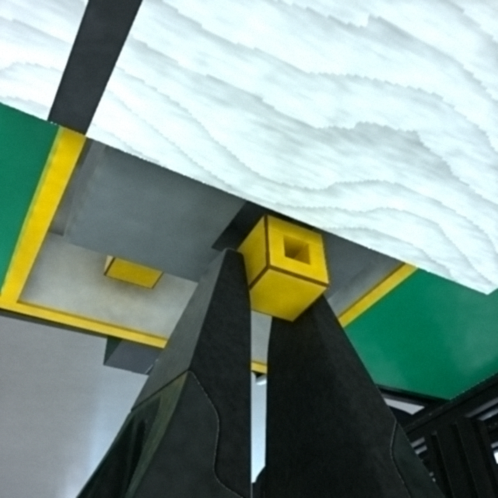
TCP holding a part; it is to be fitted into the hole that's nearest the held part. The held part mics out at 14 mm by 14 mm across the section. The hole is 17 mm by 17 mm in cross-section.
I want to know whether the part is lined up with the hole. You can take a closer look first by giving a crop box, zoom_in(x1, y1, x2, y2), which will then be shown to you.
zoom_in(120, 140, 390, 410)
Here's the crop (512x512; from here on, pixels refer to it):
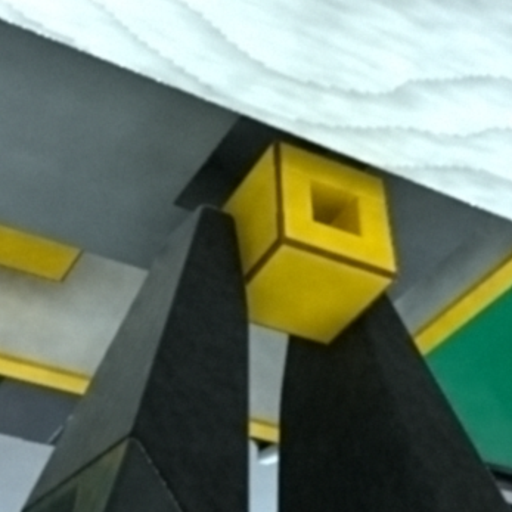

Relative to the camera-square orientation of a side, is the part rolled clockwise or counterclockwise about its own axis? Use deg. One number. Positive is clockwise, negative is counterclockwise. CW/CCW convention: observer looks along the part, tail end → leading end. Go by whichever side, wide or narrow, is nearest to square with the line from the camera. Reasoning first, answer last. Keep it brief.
Across its leading end, its midline runs from (244, 176) to (352, 214)
Square to the camera, that would run from (237, 200) to (361, 191)
So it's rolled about 33° clockwise
So: 33

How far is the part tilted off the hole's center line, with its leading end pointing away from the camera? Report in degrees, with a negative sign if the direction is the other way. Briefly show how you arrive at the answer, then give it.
If it were straight, the part would be seen about 49° from end-on
It's seen about 48° from end-on
Its tail end leans 49 - 48 = 1° toward the camera, so its leading end points away from the camera
So: 1

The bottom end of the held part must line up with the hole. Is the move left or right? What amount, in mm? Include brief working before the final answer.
Leading end at (299, 195), hole at (269, 184)
Gap along the axis ≈ 3.8 mm
Pushed straight in, it lands at (297, 171)
Its miss has a component of 28.3 px right
Scale that way ≈ 8.66 px/mm
Offset = 28.3 / 8.66 = 3.3 mm
So: Left, 3.3 mm

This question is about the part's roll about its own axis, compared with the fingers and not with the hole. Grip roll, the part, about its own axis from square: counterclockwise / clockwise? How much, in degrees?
Counterclockwise, 2°

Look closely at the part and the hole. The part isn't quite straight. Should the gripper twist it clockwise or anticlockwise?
clockwise

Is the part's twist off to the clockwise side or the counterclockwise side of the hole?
counterclockwise

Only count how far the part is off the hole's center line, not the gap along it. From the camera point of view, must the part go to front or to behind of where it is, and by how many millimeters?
To behind, 1.8 mm

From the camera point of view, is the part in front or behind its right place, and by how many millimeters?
In front, 1.8 mm

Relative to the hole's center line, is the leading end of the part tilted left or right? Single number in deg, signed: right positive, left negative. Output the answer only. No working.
1

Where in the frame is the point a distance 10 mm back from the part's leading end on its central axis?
(304, 266)

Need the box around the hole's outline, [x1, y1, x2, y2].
[171, 112, 371, 245]

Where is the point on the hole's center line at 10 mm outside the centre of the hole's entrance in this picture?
(274, 251)

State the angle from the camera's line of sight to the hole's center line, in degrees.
48°

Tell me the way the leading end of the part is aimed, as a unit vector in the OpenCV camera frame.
[-0.02, -0.75, 0.66]
